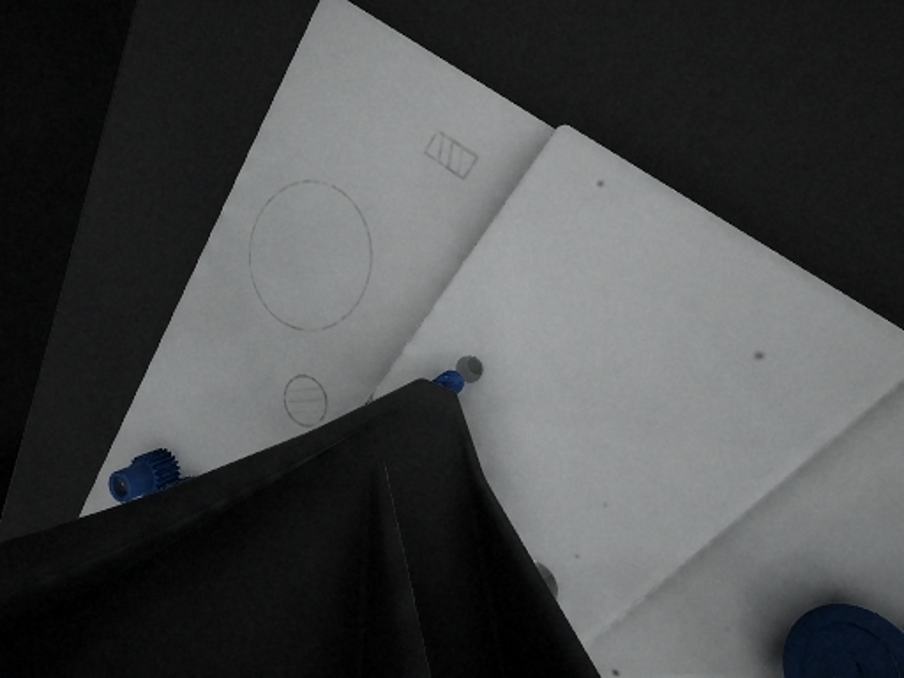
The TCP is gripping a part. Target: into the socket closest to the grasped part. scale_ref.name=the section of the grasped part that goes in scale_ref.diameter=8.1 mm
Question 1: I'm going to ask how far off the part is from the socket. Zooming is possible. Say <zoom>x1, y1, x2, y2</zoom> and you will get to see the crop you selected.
<zoom>370, 290, 550, 470</zoom>
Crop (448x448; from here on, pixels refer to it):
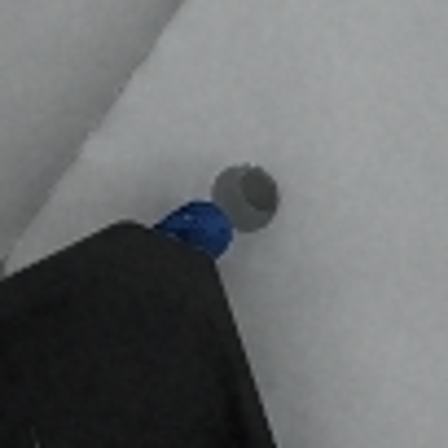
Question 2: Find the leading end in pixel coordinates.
[203, 228]
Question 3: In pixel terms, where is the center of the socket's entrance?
[244, 198]
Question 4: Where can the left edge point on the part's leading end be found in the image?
[175, 225]
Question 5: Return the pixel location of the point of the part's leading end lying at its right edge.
[232, 232]
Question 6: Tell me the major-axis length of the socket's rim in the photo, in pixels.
68 px
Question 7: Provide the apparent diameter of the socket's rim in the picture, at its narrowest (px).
65 px
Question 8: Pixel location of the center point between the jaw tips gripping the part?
[123, 279]
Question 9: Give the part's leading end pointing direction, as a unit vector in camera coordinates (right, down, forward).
[0.41, -0.22, 0.88]
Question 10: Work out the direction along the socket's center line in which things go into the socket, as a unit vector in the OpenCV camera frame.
[0.30, -0.08, 0.95]
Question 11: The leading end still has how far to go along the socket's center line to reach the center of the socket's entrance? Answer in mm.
2.6 mm
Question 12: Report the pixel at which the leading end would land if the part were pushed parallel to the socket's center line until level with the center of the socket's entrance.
[209, 224]
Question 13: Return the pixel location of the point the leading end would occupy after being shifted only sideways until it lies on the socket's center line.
[239, 201]
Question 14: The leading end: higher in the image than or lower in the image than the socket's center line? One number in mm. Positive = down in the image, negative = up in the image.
3.9
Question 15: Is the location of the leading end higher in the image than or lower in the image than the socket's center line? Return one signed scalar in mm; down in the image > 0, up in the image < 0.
3.9
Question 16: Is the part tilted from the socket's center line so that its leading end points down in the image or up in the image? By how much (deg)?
Can't tell exactly from this view: probably between 20° up and 9° down. I'd look again from closer, or from another side.
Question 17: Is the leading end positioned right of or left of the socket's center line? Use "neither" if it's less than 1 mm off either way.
left
